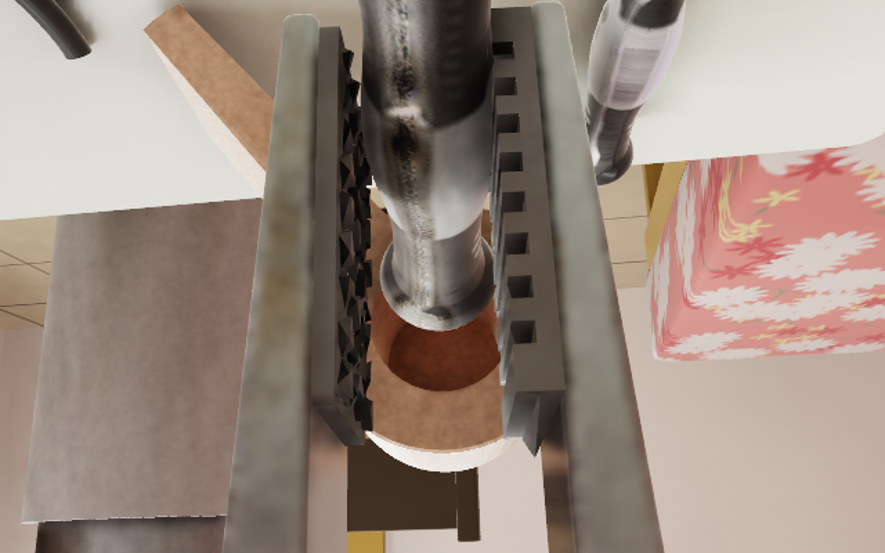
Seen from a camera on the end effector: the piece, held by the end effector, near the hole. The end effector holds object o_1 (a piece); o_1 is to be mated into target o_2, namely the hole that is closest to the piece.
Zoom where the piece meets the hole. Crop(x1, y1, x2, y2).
crop(170, 43, 680, 553)
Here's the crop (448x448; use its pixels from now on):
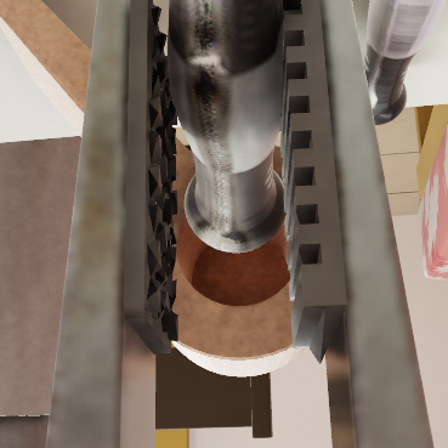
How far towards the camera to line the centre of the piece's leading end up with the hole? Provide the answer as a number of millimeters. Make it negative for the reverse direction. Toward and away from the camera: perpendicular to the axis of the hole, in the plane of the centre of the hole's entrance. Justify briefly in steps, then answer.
Leading end at (236, 207), hole at (238, 243)
Gap along the axis ≈ 0.8 mm
Pushed straight in, it lands at (236, 208)
Its miss has a component of 35.1 px farther from the camera
Scale that way ≈ 4.96 px/mm
Offset = 35.1 / 4.96 = 7.1 mm
Answer: +7.1
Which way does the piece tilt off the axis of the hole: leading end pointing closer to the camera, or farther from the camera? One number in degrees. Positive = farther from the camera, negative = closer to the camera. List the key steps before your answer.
Leading end at (236, 207)
50 mm back along its center line: (228, 68)
If it were straight, that would be at (228, 92)
The difference has a component of 24.2 px farther from the camera
At about 7.04 px/mm, that's 24.2 / 7.04 = 3.4 mm
Its tail end leans asin(3.4 / 50) = 4° that way, so its leading end points closer to the camera
Answer: -4
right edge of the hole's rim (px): (300, 239)
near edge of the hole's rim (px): (242, 306)
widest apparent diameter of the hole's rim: 125 px
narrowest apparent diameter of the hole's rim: 121 px
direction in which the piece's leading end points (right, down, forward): [0.02, 0.36, 0.93]
